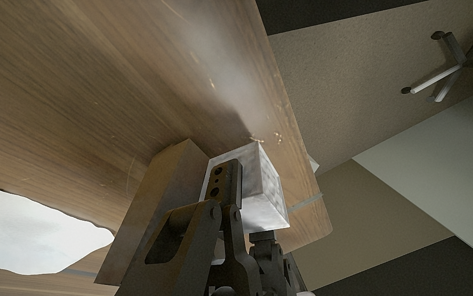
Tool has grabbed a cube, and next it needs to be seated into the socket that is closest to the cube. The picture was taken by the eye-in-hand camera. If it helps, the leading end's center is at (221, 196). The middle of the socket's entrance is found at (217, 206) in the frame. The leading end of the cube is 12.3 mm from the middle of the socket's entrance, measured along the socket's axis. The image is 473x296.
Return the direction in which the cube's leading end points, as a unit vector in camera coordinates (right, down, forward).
[-0.86, 0.34, 0.37]
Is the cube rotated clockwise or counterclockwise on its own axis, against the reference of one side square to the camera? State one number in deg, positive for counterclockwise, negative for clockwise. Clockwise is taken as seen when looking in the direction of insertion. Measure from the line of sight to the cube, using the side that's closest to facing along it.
-36
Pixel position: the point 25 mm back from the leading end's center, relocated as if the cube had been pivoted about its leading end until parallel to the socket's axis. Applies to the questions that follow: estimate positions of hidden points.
(244, 190)
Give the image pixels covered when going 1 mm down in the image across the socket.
1.1
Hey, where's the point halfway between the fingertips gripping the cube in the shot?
(245, 187)
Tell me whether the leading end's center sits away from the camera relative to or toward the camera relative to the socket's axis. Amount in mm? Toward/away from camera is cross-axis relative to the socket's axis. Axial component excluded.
9 mm toward
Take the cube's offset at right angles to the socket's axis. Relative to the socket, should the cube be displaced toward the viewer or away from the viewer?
Away from the viewer
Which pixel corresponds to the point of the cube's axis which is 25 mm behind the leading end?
(244, 190)
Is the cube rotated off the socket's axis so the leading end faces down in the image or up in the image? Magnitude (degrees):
0°
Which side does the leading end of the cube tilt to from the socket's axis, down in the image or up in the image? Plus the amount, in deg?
0°
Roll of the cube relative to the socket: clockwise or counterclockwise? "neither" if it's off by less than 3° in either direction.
neither
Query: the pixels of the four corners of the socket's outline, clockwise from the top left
(205, 170), (233, 195), (229, 243), (191, 223)
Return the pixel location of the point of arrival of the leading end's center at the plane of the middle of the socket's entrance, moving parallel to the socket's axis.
(210, 199)
